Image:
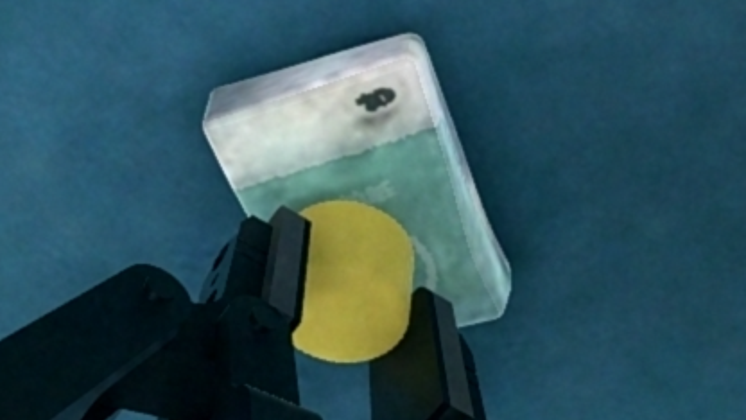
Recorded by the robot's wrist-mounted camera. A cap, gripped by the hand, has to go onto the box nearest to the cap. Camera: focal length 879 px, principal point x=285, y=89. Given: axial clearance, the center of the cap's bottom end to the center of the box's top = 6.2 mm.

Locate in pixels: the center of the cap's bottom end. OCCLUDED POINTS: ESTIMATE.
x=347, y=251
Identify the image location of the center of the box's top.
x=360, y=224
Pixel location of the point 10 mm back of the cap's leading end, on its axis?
x=342, y=283
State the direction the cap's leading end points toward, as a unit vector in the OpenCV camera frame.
[0.17, -0.53, 0.83]
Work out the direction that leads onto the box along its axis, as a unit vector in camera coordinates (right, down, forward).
[0.13, -0.45, 0.88]
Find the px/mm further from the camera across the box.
3.6
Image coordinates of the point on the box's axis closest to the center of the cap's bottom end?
x=358, y=240
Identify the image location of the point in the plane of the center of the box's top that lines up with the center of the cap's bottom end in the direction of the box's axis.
x=348, y=235
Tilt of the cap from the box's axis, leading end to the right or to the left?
right
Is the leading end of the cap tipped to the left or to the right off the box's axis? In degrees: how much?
right, 2.1°
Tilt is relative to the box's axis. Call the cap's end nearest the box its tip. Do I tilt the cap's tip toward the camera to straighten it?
No.
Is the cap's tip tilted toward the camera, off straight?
Yes.
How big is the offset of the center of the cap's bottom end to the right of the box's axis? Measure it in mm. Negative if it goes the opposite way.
-2.3
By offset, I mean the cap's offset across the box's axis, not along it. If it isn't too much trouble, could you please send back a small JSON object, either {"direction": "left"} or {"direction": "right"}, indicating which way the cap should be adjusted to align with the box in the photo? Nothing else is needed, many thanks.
{"direction": "right"}
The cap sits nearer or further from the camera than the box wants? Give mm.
Further, 3.4 mm.
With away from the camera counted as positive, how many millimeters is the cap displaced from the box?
3.4 mm
